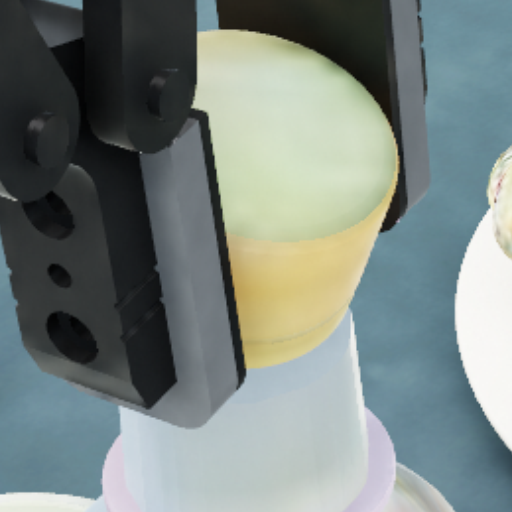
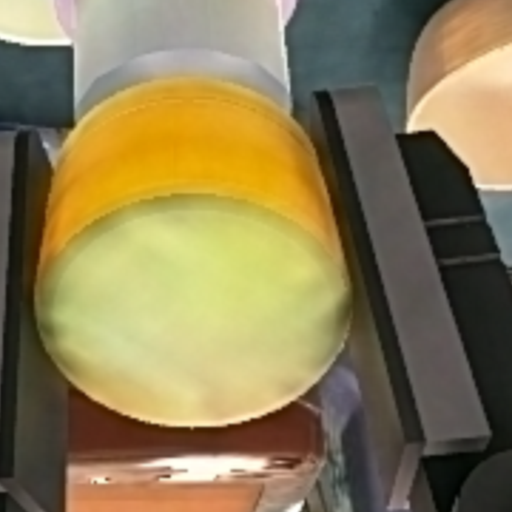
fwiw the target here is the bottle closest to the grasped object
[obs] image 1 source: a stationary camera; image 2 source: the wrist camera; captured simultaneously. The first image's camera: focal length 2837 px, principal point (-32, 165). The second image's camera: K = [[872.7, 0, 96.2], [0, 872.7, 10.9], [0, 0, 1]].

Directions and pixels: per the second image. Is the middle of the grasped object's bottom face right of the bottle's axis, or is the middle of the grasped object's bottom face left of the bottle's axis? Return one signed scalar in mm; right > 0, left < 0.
-0.3
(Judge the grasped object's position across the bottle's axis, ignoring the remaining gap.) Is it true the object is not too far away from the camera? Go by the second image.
No
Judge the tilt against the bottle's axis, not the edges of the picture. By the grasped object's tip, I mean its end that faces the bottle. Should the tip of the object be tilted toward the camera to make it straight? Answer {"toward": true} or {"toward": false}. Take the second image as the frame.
{"toward": true}
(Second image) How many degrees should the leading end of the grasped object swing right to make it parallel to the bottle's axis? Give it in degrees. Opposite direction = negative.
0
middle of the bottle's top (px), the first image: (233, 331)
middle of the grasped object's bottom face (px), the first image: (211, 256)
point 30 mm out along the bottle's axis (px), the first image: (204, 106)
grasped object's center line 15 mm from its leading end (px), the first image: (241, 167)
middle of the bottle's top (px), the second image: (182, 117)
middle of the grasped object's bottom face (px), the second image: (185, 192)
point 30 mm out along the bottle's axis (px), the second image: (202, 360)
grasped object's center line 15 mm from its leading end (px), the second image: (191, 280)
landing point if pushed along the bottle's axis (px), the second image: (180, 126)
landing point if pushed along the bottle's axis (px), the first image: (220, 324)
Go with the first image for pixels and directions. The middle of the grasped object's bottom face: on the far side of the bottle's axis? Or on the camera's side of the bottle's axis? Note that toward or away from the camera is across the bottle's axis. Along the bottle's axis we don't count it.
far side
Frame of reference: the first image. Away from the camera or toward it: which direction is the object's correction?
Toward the camera.
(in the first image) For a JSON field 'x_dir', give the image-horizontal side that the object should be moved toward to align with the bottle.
right
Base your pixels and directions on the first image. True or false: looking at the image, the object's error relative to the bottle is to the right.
False
